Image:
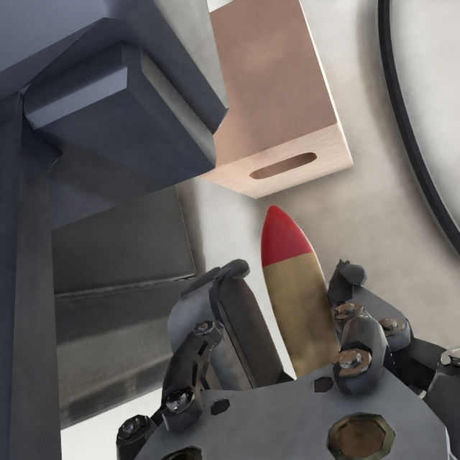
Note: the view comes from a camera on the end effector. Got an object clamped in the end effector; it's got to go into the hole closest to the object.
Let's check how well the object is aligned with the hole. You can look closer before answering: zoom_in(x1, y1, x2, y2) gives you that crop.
zoom_in(170, 120, 450, 400)
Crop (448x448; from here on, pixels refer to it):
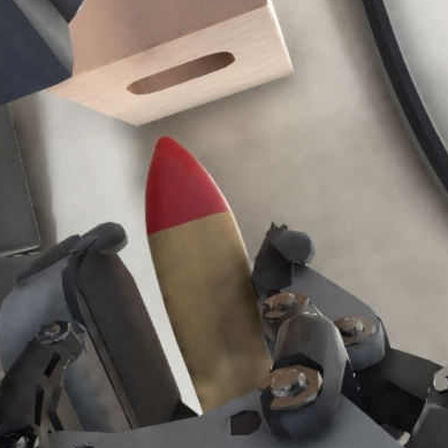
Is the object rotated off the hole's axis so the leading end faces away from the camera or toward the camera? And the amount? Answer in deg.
5.1° away
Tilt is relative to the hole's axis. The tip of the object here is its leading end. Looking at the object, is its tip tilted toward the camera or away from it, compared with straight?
away
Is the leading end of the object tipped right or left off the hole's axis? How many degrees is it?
0.9° left
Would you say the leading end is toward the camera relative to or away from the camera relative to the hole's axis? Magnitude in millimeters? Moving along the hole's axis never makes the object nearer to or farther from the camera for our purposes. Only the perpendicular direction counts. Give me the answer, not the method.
1.7 mm away
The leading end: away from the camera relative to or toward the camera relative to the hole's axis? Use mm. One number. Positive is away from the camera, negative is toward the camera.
1.7
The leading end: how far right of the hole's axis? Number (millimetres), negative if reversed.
-9.4
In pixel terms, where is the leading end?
[163, 137]
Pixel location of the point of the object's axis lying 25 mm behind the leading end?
[189, 225]
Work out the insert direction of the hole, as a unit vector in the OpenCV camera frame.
[-0.26, -0.96, 0.14]
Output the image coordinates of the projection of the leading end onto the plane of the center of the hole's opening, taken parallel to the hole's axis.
[148, 86]
